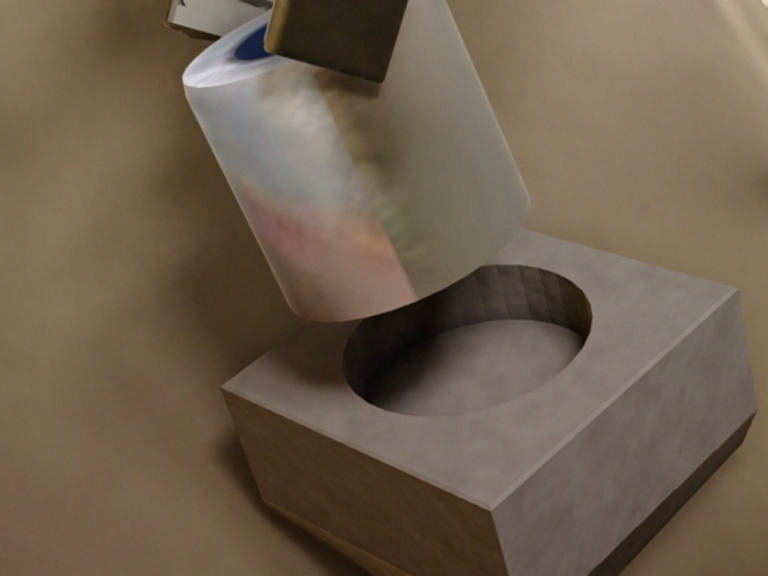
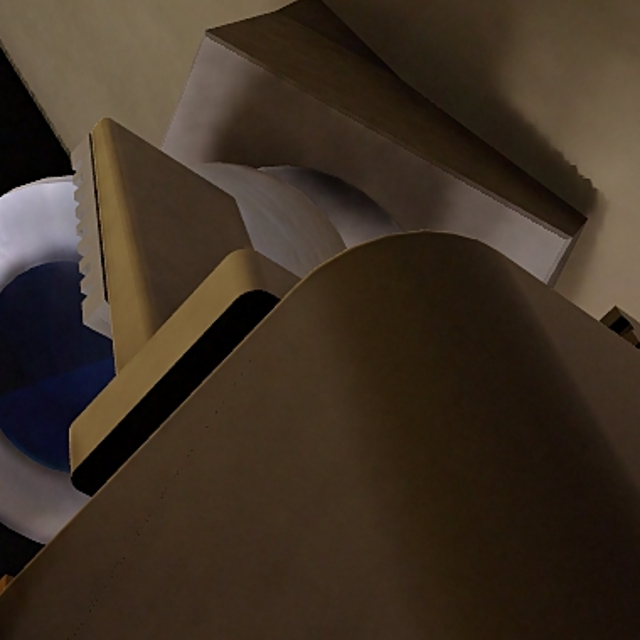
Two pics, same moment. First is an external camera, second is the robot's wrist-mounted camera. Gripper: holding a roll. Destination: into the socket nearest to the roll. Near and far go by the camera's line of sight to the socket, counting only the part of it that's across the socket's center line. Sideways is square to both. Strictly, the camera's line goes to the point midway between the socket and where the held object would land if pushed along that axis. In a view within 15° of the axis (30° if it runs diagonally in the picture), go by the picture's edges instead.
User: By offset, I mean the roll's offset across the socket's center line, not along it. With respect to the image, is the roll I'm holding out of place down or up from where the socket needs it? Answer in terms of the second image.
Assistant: up
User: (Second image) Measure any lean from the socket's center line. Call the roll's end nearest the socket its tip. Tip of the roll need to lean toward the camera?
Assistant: Yes
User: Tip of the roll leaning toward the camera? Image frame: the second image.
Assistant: No
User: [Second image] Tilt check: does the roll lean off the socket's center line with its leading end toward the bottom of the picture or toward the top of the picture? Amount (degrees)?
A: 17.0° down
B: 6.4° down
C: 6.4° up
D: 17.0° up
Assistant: B
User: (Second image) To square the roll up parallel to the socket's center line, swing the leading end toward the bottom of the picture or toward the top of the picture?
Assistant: Up
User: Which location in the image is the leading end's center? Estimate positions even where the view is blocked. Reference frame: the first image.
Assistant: (408, 248)
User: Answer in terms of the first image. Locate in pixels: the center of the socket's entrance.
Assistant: (465, 335)
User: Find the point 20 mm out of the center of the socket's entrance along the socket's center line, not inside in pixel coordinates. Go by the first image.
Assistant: (445, 261)
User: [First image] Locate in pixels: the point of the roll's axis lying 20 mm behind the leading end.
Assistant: (370, 167)
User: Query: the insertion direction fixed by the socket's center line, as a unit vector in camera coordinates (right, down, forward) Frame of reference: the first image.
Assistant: [0.25, 0.82, 0.51]
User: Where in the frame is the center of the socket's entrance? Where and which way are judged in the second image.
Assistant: (296, 303)
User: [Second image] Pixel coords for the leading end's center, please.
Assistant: (219, 315)
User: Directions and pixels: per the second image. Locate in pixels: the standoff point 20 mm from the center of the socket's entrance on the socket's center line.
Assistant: (253, 337)
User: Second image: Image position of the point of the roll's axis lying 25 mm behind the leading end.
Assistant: (157, 336)
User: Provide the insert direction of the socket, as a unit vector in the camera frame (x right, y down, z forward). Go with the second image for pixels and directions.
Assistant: [0.42, -0.24, 0.87]
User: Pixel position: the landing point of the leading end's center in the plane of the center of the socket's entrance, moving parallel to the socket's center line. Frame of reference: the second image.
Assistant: (279, 273)
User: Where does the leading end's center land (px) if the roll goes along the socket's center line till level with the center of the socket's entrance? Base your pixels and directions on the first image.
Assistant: (435, 346)
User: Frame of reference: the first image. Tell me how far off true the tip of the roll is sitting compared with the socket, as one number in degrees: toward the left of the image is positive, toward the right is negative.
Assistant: -8.3°
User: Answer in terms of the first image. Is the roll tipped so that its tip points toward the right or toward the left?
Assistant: Its tip points toward the right.
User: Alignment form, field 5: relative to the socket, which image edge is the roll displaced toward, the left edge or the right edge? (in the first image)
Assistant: Left edge
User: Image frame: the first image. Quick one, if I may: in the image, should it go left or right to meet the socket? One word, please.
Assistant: right
